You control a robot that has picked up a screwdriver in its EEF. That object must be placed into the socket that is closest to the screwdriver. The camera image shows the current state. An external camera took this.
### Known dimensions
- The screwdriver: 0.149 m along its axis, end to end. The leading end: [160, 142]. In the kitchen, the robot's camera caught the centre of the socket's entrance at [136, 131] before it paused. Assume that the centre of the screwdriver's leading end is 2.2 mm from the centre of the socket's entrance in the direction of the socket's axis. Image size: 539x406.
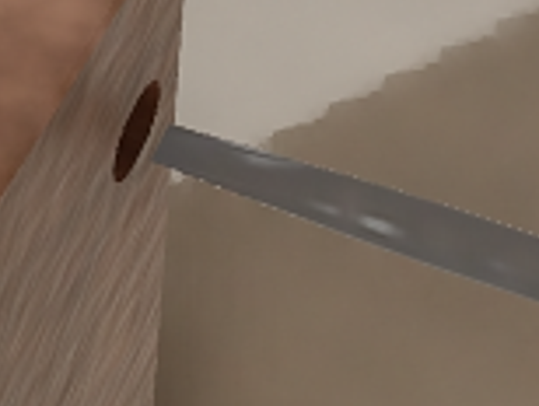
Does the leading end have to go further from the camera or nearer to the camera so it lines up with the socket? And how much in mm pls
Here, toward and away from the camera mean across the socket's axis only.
Further, 0.1 mm

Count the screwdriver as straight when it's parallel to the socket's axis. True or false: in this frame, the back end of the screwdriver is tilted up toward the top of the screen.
True

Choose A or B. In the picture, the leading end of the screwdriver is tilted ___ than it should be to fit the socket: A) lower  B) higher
A

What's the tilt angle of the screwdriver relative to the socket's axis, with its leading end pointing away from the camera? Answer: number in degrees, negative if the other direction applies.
-1.5
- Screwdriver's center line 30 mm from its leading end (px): [510, 260]
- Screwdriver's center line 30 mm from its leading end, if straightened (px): [502, 276]
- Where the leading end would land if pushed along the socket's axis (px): [136, 132]
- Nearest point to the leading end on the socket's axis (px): [161, 141]
